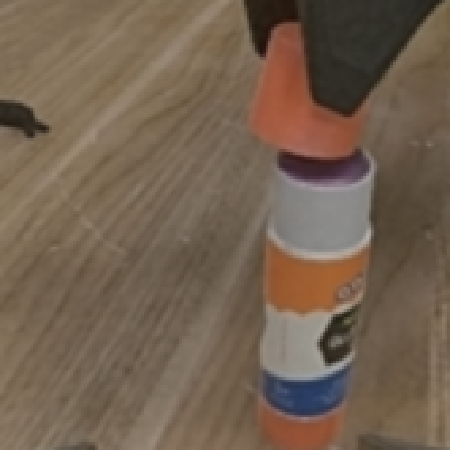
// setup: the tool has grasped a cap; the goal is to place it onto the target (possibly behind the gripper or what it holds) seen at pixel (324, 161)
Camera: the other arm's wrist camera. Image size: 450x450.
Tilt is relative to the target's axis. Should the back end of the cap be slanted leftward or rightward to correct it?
It should be slanted leftward.
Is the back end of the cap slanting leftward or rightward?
It slants rightward.
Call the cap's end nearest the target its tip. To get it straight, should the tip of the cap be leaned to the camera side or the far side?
Lean it 6.2° to the far side.
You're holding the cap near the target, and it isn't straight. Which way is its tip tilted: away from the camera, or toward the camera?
toward
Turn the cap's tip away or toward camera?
away
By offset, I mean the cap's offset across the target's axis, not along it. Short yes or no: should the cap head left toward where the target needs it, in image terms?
No
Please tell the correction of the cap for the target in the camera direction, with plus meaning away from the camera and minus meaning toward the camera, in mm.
-5.0 mm
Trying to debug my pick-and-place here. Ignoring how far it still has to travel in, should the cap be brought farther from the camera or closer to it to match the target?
Closer
